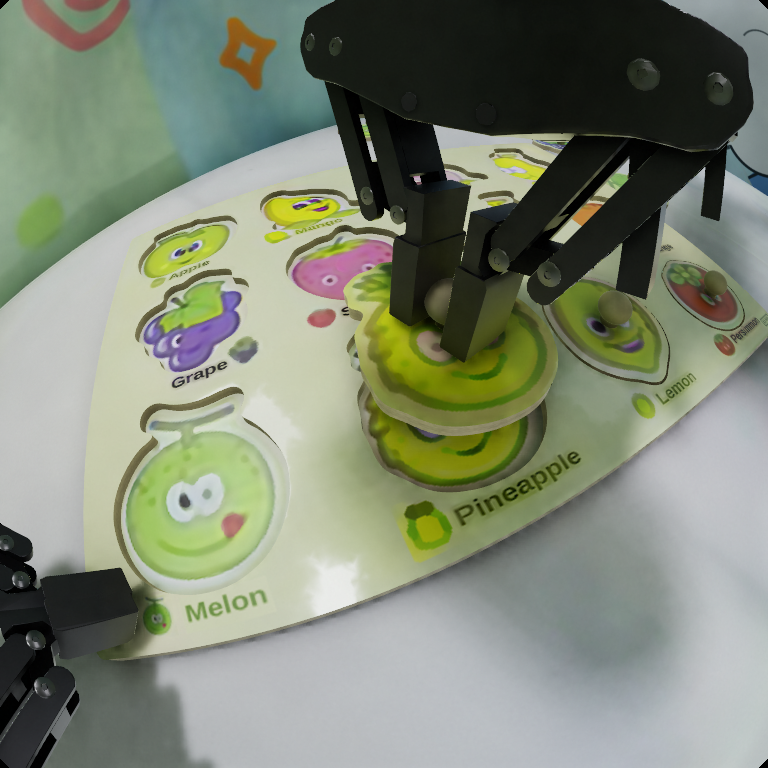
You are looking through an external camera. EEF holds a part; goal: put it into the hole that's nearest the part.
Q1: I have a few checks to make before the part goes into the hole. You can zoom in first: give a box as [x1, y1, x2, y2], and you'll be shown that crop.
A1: [280, 190, 700, 610]
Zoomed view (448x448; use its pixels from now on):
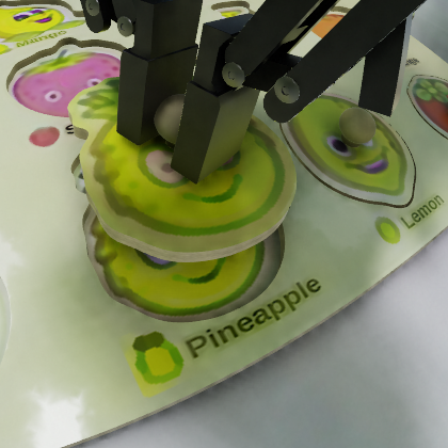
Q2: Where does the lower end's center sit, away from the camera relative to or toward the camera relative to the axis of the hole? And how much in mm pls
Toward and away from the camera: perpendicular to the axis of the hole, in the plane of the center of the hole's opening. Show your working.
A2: Lower end at x=173, y=150, hole at x=172, y=204
Gap along the axis ≈ 12.9 mm
Pushed straight in, it lands at x=171, y=183
Its miss has a component of 21.0 px away from the camera
Scale that way ≈ 2.93 px/mm
Offset = 21.0 / 2.93 = 7.2 mm
So: away, 7.2 mm
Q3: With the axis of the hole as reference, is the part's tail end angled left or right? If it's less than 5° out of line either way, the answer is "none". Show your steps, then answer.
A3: Lower end at x=173, y=150
10 mm back along its center line: x=176, y=119
If it were straight, that would be at x=176, y=119
The difference has a component of 0.1 px left
At about 4.35 px/mm, that's 0.1 / 4.35 = 0.0 mm
Its tail end leans asin(0.0 / 10) = 0° that way
So: none
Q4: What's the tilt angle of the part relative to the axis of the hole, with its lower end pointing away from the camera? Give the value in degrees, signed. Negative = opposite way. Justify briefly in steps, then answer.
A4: If it were straight, the part would be seen about 45° from end-on
It's seen about 46° from end-on
Its tail end leans 46 - 45 = 1° away from the camera, so its lower end points toward the camera
So: -1
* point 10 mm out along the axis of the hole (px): x=175, y=179
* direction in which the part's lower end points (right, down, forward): [0.06, 0.61, 0.79]
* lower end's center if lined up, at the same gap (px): x=176, y=171
